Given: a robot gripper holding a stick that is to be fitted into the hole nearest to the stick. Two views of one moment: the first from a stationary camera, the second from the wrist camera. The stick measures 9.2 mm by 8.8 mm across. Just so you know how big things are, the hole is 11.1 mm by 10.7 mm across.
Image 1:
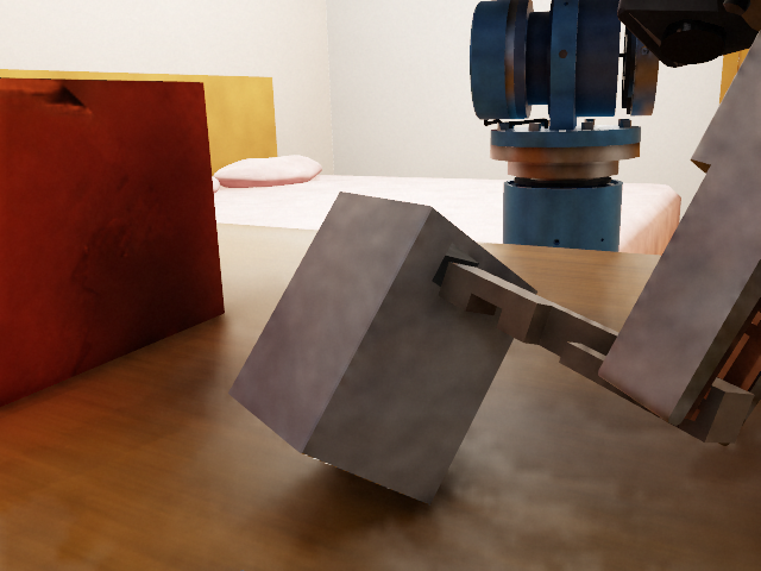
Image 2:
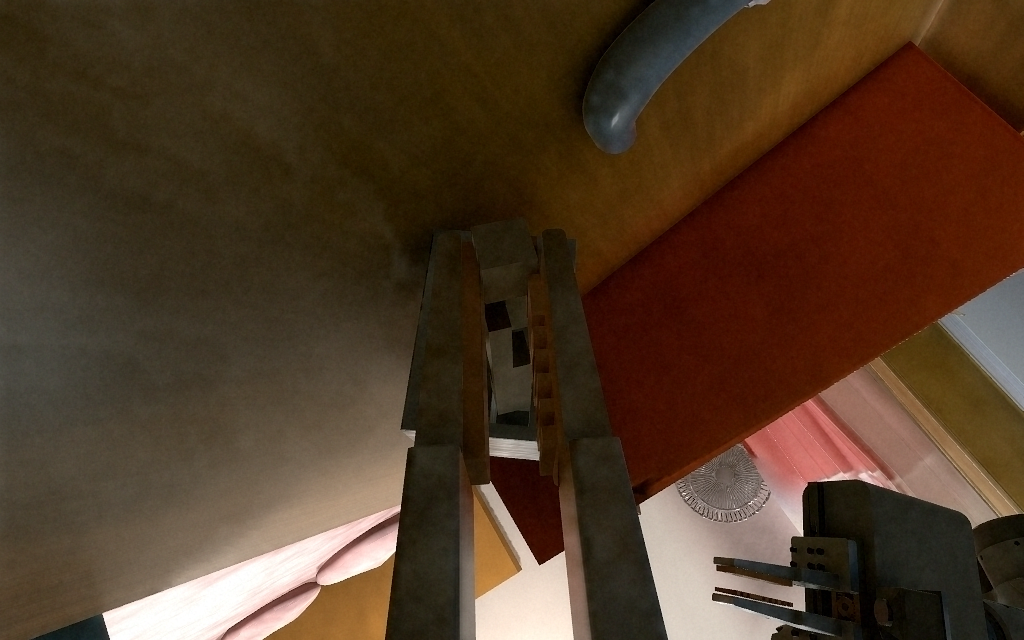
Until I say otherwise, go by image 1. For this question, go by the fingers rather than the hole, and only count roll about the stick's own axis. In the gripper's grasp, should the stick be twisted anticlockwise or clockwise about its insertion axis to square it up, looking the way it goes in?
Clockwise
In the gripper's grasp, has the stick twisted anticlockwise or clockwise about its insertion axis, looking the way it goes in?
Anticlockwise
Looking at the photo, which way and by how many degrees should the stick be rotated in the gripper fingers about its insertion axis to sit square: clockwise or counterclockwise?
clockwise, 11°
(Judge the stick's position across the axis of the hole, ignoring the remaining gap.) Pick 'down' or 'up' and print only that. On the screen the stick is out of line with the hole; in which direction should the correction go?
up
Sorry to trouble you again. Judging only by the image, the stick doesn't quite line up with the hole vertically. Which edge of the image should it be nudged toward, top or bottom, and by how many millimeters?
Top, 2.2 mm
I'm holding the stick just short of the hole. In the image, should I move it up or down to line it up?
up
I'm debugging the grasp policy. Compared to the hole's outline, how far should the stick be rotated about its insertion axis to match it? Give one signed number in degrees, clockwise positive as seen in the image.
19°
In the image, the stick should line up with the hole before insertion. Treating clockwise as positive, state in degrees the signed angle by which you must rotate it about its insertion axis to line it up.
+19°
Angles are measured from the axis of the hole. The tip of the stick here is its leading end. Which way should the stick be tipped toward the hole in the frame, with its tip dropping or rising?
dropping
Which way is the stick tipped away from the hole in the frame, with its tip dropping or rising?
rising
